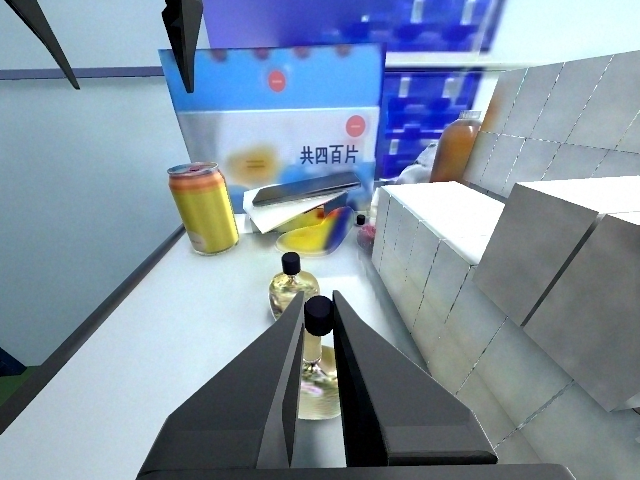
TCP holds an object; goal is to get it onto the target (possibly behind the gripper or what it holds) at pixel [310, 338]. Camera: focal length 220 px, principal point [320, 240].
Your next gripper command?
Move the object 5.1 mm left and 1.6 mm closer to the camera. Then guide it straight on.
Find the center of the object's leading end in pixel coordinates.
[319, 323]
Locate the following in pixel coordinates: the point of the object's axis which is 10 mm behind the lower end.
[319, 310]
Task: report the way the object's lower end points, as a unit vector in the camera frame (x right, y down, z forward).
[0.00, 0.84, 0.55]
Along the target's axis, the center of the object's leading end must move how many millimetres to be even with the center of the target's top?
8.8 mm
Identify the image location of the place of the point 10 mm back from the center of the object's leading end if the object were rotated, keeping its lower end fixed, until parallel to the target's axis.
[318, 310]
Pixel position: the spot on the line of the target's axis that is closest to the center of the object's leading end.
[309, 327]
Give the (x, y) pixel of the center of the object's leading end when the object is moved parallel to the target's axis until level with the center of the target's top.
[319, 334]
